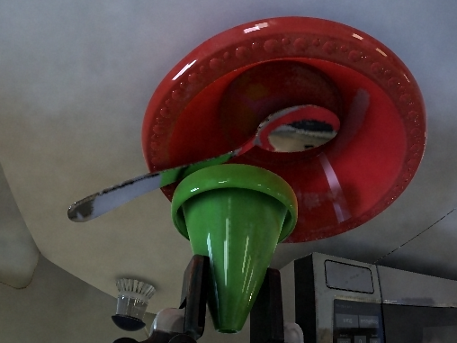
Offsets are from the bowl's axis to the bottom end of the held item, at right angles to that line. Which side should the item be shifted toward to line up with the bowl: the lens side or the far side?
the lens side
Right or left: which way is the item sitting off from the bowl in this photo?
left
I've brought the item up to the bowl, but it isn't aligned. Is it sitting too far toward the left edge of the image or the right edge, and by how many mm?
The left edge, 29.7 mm
